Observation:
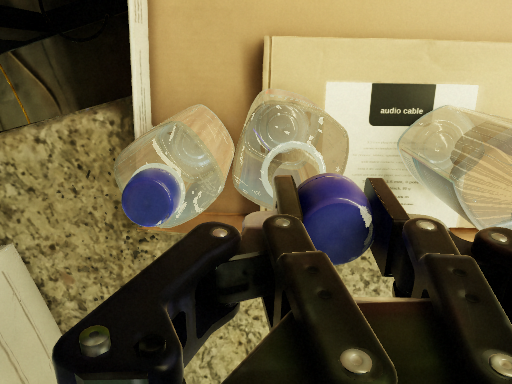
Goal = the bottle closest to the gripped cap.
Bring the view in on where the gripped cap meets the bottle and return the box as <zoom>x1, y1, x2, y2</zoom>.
<zoom>250, 110, 410, 270</zoom>
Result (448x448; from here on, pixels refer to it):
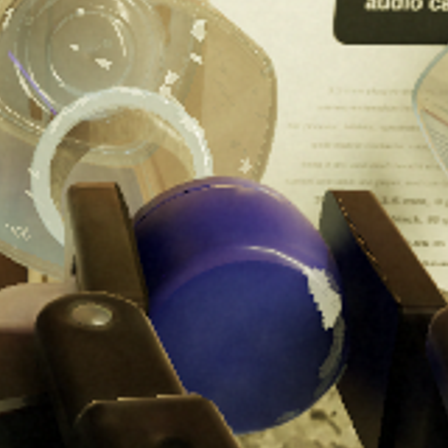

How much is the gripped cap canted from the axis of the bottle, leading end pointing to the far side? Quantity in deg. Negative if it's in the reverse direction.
-8.7

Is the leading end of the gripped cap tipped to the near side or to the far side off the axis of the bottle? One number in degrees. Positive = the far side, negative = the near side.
-8.7
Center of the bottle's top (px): (128, 205)
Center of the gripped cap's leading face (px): (212, 269)
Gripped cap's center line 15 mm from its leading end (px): (233, 322)
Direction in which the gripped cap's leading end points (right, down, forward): [-0.03, -0.42, 0.91]
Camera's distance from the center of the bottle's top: 20.4 cm
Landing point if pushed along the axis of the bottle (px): (184, 204)
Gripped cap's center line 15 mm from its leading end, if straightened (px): (228, 307)
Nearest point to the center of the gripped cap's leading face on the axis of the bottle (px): (145, 271)
